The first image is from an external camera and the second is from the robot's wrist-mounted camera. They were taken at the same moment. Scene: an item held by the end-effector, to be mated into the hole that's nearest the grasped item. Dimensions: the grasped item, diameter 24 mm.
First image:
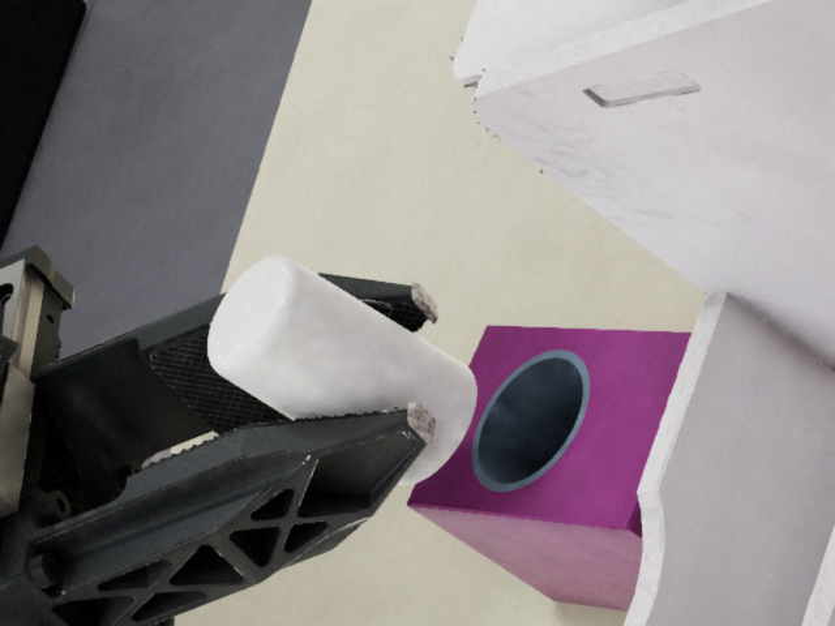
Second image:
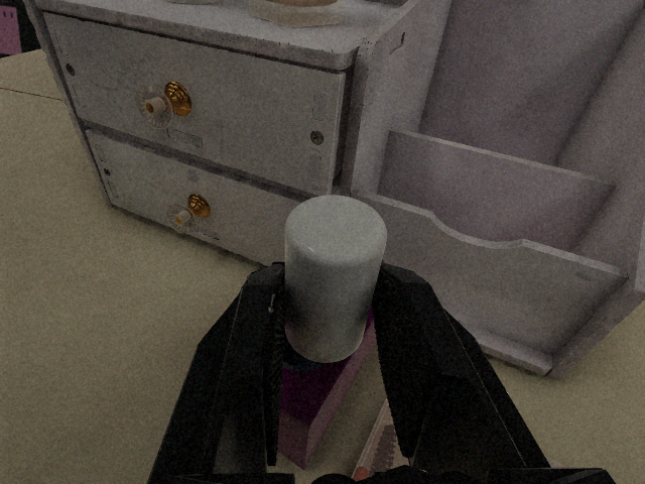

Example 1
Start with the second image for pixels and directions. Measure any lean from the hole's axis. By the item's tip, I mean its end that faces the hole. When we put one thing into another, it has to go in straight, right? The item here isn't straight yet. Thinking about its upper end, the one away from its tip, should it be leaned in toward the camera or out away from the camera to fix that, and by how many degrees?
Out away from the camera, 3 degrees.

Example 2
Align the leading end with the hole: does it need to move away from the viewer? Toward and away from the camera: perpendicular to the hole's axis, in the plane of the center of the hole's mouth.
Yes

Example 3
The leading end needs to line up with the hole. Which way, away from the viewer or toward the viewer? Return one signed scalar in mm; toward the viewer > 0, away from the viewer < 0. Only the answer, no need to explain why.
-7.9

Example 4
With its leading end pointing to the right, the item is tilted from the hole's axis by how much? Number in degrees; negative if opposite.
0

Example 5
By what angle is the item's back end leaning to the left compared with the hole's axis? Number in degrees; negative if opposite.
0

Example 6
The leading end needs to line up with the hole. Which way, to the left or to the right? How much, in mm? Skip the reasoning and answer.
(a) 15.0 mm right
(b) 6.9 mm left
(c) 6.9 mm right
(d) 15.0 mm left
b

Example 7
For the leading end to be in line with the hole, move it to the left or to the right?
Left

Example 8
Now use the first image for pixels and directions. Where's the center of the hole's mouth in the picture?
(530, 420)

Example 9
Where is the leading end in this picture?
(431, 424)

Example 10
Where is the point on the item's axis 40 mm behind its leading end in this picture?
(257, 317)

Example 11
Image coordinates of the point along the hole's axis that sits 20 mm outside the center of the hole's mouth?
(451, 366)

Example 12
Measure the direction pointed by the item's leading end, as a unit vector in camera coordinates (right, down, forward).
[0.74, 0.47, 0.49]

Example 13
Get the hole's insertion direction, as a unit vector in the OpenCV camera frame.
[0.70, 0.49, 0.52]

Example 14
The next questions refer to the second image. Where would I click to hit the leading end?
(324, 326)

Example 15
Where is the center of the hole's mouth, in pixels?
(302, 333)

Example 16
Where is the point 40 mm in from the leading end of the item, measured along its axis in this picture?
(336, 230)

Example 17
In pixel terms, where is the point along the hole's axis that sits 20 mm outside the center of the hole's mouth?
(304, 297)

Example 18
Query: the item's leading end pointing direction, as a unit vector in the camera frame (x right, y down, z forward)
[-0.06, 0.71, 0.70]

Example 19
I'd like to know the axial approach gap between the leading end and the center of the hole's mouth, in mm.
16.4 mm

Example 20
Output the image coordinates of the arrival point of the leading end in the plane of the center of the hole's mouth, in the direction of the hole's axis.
(320, 355)

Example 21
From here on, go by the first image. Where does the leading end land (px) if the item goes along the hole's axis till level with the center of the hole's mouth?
(495, 467)
